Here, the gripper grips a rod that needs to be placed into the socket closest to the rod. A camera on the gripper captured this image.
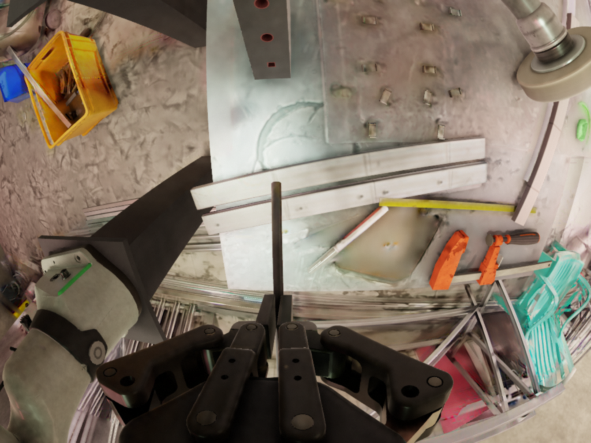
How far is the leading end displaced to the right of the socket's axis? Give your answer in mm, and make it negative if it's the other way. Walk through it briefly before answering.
Leading end at [276, 182], socket at [267, 37]
Gap along the axis ≈ 112.2 mm
Pushed straight in, it lands at [278, 40]
Its miss has a component of 11.6 px right
Scale that way ≈ 1.34 px/mm
Offset = 11.6 / 1.34 = 8.7 mm
Final answer: +8.7
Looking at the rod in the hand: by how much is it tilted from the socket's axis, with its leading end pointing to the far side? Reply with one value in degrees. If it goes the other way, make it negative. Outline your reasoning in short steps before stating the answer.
If it were straight, the rod would be seen about 77° from end-on
It's seen about 79° from end-on
Its rear end leans 79 - 77 = 2° to the far side, so its leading end points to the near side
Final answer: -2
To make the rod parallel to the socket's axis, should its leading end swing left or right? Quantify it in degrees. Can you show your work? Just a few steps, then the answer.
Leading end at [276, 182]
50 mm back along its center line: [277, 265]
If it were straight, that would be at [276, 266]
The difference has a component of 1.1 px right
At about 1.69 px/mm, that's 1.1 / 1.69 = 0.7 mm
Its rear end leans asin(0.7 / 50) = 1° that way, so its leading end points left
Final answer: Right, 1°
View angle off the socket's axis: 46°
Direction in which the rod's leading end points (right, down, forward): [-0.02, -1.00, 0.05]
